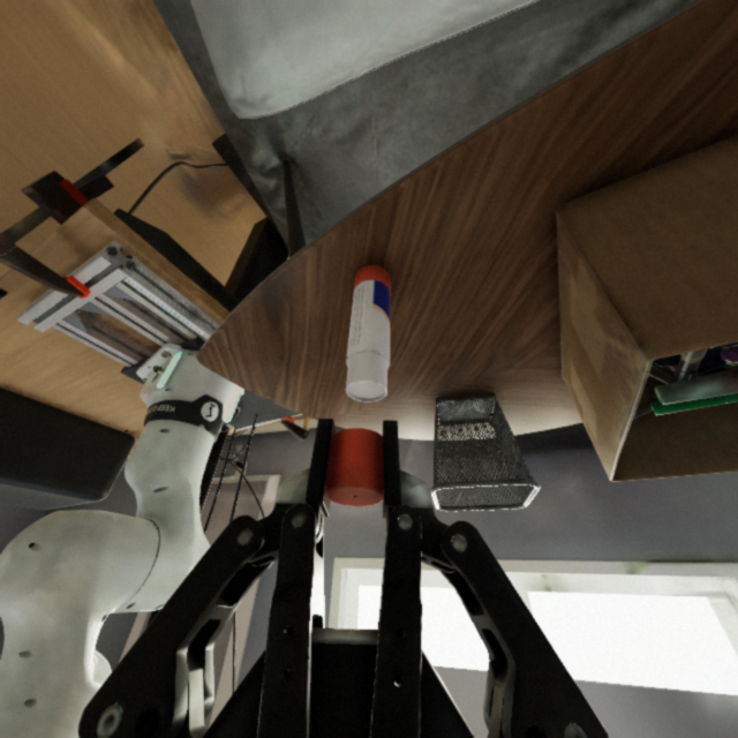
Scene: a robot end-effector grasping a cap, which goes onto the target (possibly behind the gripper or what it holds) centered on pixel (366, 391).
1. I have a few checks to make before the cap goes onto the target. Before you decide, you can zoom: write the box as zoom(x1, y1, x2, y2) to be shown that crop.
zoom(250, 350, 420, 520)
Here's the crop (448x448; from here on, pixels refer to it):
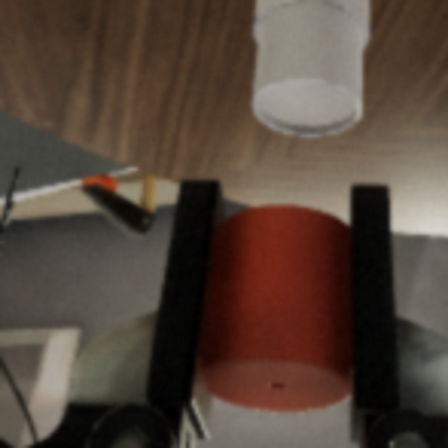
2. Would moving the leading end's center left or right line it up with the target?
Right
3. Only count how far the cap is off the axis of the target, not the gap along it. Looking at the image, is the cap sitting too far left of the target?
Yes
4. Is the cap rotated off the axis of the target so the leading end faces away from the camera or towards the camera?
Away
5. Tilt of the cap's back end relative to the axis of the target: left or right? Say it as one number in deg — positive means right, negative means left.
0
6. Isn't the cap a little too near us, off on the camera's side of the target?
Yes
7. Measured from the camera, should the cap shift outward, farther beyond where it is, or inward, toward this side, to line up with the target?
Outward
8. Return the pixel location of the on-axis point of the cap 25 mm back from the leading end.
(277, 380)
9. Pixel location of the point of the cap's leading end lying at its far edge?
(285, 275)
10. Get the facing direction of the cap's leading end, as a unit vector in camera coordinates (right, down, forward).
[0.04, -0.73, 0.68]
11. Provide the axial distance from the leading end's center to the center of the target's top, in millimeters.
29.9 mm
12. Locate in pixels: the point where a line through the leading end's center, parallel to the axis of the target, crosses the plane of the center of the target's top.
(295, 103)
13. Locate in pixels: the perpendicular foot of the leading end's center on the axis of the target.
(299, 246)
